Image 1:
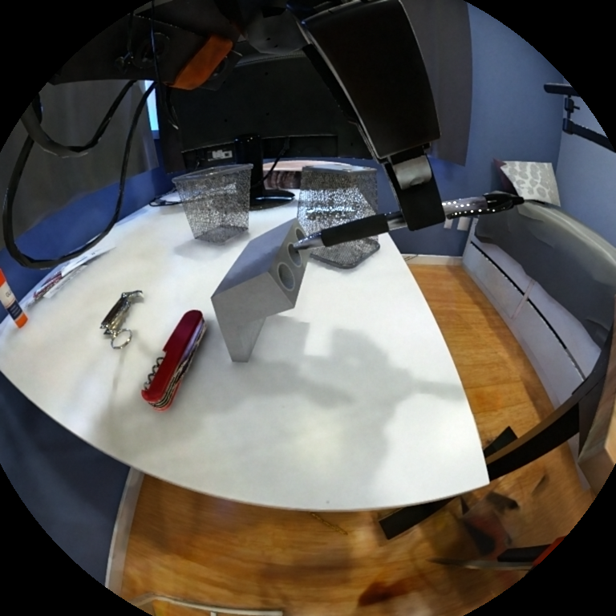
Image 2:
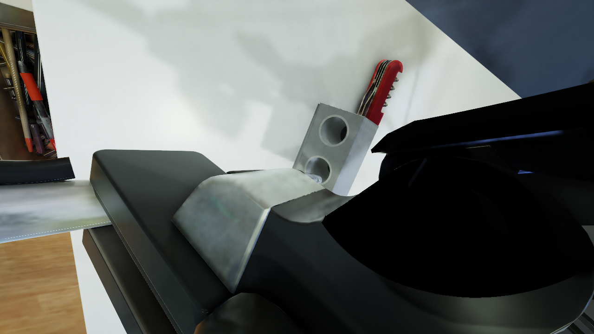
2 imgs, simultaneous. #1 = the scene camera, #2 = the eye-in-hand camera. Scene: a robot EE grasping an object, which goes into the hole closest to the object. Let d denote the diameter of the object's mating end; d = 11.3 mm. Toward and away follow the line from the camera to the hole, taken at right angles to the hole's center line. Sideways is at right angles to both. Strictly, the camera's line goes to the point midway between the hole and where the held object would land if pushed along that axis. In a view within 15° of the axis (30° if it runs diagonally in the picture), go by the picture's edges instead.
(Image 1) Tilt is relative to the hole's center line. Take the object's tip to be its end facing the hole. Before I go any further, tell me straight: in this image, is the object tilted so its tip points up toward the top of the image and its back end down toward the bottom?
Yes
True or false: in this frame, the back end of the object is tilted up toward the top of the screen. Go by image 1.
False
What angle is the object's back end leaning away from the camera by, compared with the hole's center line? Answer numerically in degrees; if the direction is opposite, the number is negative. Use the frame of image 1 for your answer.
1
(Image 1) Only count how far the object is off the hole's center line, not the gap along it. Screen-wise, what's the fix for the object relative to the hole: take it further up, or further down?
Take it further down on the screen.
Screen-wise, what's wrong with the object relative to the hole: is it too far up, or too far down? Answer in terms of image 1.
It's too far up on the screen.
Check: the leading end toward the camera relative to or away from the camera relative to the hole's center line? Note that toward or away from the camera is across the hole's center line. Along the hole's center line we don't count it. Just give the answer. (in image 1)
away
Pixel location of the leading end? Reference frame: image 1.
[294, 247]
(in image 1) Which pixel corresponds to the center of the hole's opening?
[294, 254]
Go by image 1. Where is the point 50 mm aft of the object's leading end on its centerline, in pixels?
[374, 225]
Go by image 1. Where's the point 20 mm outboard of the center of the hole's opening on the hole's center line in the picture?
[323, 242]
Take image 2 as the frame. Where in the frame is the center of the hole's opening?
[317, 170]
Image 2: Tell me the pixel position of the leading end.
[318, 179]
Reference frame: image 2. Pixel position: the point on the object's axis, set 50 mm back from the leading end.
[246, 186]
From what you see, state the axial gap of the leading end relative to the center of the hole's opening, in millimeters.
0.8 mm
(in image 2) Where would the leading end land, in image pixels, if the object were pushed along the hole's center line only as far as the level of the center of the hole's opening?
[319, 179]
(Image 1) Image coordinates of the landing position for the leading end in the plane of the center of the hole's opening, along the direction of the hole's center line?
[293, 247]
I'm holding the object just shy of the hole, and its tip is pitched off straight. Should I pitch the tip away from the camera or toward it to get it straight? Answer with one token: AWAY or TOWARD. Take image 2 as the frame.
AWAY
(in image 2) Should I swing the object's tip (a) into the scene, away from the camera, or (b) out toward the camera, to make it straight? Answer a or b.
a
